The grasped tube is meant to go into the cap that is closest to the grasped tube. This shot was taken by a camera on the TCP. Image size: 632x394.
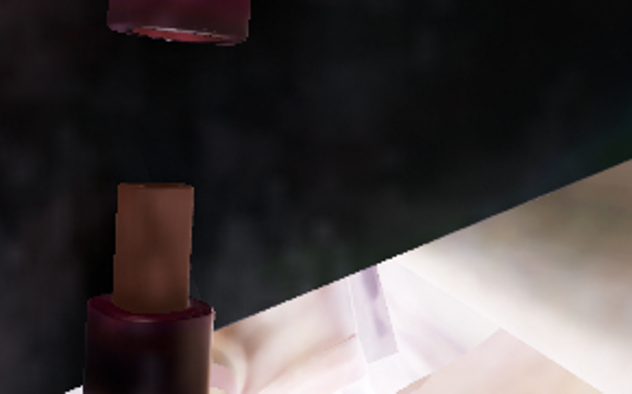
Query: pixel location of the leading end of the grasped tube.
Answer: [155, 184]

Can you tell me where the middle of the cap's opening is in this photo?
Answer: [175, 35]

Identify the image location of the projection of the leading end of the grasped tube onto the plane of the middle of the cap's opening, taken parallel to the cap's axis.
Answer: [176, 36]

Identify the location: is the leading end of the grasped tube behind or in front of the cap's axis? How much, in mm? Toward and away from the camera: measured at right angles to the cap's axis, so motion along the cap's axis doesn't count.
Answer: Can't tell exactly from this view: somewhere between 7.0 mm in front and 7.0 mm behind. I'd look again from closer, or from another side.

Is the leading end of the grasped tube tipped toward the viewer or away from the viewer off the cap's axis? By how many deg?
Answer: away, 5°

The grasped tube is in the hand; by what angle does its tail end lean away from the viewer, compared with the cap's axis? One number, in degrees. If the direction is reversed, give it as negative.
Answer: -5

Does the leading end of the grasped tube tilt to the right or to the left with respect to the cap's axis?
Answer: left

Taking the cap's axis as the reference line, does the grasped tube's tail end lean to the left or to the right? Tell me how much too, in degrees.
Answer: right, 5°
